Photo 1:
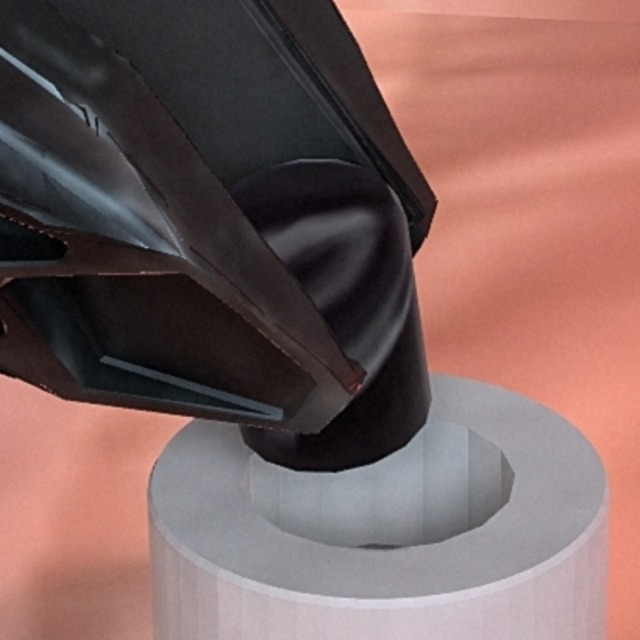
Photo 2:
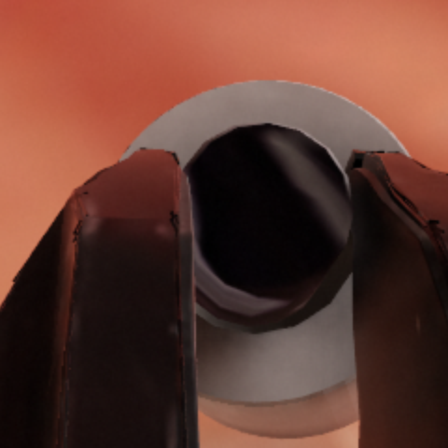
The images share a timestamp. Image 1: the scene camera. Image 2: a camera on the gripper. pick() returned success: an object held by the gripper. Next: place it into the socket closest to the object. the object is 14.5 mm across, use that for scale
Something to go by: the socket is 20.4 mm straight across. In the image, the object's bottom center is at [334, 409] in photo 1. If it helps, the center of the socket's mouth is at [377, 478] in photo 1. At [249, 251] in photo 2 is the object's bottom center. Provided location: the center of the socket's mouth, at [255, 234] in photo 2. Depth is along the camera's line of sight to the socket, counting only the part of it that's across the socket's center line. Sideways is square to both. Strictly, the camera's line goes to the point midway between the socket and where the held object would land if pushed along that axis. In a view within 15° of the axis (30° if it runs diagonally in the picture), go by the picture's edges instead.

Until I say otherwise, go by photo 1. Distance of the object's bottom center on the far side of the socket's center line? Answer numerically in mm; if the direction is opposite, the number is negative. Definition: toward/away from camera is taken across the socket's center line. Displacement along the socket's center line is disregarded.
1
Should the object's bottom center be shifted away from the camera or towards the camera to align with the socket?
towards
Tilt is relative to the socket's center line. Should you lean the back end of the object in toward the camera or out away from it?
away
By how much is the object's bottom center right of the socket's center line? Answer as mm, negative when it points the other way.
-3
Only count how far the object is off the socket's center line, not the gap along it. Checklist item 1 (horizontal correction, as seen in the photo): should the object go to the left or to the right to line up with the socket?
Right
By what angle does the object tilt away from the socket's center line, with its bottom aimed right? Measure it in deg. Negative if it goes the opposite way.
6
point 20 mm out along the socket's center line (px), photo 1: [375, 243]
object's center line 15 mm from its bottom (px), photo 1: [308, 251]
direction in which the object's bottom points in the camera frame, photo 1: [0.14, 0.78, 0.62]
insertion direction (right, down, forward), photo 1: [0.03, 0.88, 0.48]
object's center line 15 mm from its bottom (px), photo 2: [262, 210]
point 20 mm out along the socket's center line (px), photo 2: [225, 168]
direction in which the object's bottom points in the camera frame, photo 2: [0.08, 0.29, 0.95]
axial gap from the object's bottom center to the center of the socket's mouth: 6 mm
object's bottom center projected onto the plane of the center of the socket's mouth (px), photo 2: [257, 266]
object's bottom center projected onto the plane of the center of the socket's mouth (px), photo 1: [335, 472]
